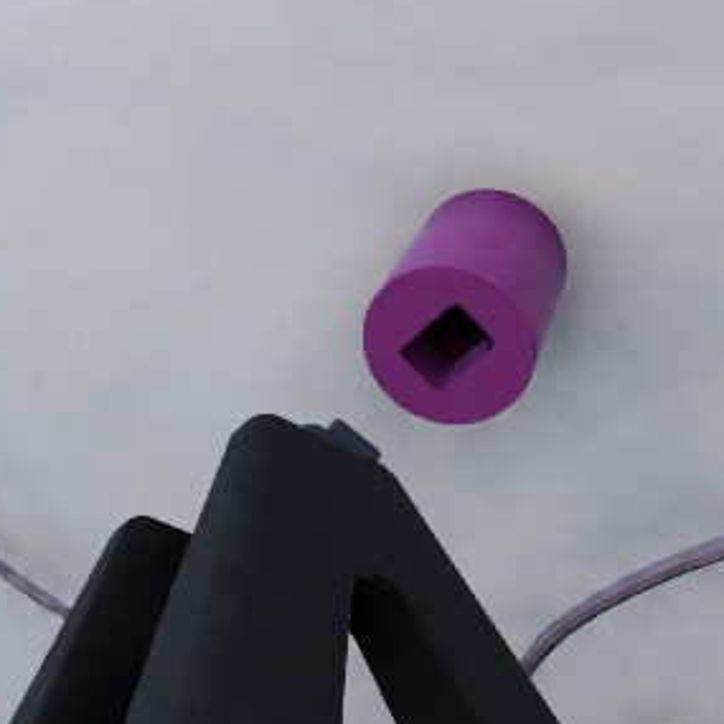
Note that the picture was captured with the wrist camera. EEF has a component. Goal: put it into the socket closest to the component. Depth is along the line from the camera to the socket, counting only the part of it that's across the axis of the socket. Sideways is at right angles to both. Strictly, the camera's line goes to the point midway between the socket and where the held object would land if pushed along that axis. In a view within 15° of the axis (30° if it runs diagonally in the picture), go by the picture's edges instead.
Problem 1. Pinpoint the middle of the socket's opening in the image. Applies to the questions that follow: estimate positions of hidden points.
(446, 348)
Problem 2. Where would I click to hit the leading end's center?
(334, 464)
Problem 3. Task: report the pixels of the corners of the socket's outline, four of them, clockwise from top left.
(396, 352), (455, 301), (497, 343), (437, 393)
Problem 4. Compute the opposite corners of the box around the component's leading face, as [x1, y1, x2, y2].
[285, 415, 384, 511]
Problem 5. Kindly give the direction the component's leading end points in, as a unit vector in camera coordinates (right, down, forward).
[0.33, -0.30, 0.89]
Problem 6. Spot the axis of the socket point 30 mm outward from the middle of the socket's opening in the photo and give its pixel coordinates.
(373, 486)
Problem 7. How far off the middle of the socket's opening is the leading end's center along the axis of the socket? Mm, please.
32.6 mm
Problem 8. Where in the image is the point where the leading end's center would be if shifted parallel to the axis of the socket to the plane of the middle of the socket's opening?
(421, 317)
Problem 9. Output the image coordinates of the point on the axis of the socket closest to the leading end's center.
(365, 501)
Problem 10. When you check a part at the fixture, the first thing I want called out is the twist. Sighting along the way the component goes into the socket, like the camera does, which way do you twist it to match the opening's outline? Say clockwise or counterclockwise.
clockwise
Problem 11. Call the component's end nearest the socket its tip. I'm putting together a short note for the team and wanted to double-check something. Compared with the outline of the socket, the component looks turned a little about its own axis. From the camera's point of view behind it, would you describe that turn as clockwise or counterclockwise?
Counterclockwise
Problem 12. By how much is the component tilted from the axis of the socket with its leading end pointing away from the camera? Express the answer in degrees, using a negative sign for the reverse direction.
+1
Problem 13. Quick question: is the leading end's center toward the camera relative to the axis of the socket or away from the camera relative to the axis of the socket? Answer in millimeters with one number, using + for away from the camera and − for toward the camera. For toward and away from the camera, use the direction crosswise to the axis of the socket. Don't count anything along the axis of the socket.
-1.9
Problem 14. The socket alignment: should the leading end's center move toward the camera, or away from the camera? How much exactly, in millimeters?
Away, 1.9 mm
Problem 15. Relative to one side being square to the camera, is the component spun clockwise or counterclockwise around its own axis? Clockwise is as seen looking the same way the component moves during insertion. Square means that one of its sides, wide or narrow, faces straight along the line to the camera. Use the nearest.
Clockwise
